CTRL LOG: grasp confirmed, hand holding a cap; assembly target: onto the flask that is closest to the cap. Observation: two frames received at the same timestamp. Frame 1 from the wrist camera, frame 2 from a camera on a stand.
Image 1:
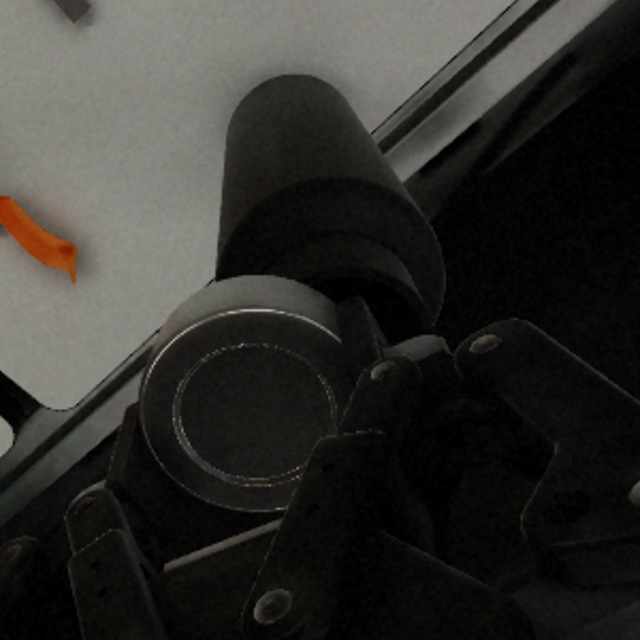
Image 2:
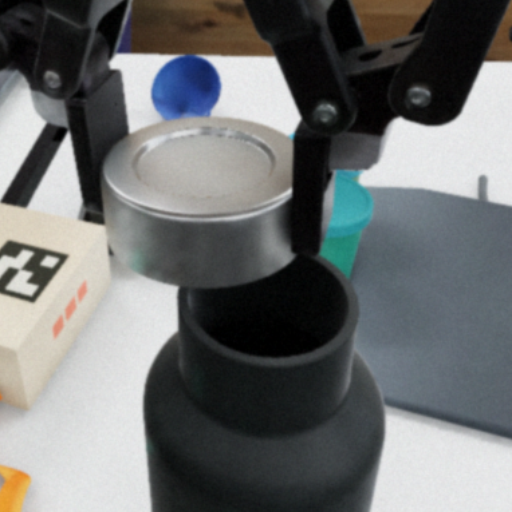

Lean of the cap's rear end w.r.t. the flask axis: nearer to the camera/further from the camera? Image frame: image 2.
Further

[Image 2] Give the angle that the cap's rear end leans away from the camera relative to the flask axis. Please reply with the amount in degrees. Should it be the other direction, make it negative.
4

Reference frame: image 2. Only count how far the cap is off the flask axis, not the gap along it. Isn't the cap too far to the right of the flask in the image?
No

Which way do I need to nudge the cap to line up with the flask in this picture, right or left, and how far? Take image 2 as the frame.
Right, 17.4 mm

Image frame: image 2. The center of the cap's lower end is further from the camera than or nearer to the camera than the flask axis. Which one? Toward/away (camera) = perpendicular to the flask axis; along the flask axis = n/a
Further

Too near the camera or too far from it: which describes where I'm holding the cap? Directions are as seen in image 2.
Too far from it.

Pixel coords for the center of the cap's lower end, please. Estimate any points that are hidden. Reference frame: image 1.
(257, 377)

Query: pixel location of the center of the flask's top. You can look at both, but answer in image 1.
(343, 351)

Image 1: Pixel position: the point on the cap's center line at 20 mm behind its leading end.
(254, 415)

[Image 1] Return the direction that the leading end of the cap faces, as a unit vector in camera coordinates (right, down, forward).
[0.10, -0.48, 0.87]

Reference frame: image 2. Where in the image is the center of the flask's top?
(266, 296)

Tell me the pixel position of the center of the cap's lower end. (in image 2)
(204, 226)

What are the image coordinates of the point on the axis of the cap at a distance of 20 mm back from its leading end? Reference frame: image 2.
(203, 165)

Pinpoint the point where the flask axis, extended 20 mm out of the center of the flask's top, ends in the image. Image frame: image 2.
(269, 238)

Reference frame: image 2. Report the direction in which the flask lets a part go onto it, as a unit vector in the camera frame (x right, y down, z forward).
[0.06, 0.84, 0.53]

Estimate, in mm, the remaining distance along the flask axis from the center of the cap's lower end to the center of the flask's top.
11.1 mm

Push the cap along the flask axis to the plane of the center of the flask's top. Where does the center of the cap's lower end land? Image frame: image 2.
(205, 256)

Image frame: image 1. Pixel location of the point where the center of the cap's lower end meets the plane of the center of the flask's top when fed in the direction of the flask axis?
(256, 358)

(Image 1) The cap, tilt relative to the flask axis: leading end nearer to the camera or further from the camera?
Further

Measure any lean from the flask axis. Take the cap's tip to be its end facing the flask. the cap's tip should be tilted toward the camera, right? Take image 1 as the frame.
yes

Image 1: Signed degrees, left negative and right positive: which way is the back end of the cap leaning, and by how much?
-3°

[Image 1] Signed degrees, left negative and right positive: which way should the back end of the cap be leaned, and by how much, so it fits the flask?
+3°
